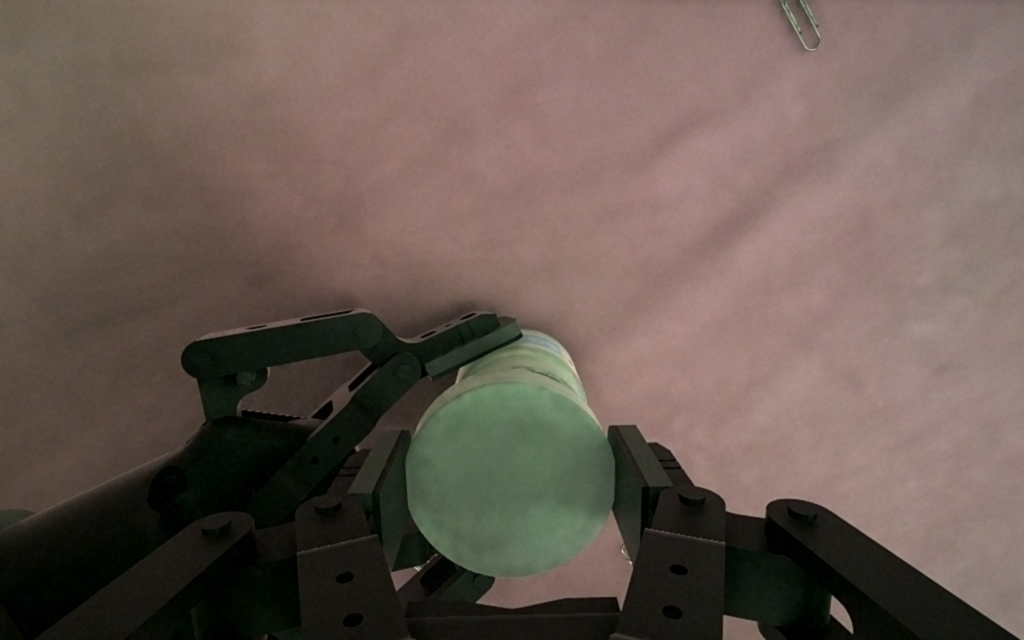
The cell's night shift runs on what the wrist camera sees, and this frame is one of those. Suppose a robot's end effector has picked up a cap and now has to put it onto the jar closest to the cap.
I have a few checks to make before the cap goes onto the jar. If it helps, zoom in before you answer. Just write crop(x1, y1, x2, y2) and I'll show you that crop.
crop(280, 210, 680, 610)
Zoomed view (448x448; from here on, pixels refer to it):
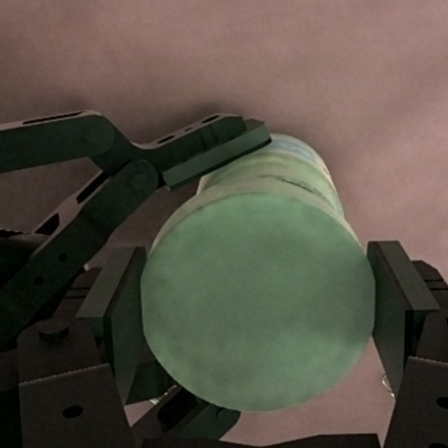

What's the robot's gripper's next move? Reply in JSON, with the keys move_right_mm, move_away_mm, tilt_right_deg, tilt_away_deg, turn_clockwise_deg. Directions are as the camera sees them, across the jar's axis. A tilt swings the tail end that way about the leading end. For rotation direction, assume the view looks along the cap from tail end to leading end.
{"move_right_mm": 3.2, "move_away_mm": 4.3, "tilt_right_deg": 0, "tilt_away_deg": 1, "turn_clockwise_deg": 0}

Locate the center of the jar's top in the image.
(267, 248)

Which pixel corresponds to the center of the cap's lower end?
(256, 281)

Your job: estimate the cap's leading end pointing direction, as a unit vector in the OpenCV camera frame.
[0.00, -0.21, 0.98]

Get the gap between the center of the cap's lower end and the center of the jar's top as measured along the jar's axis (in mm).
29.4

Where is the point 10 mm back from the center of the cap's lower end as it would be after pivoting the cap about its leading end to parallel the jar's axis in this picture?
(256, 301)

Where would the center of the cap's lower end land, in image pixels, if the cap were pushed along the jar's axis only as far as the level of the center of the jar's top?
(255, 235)
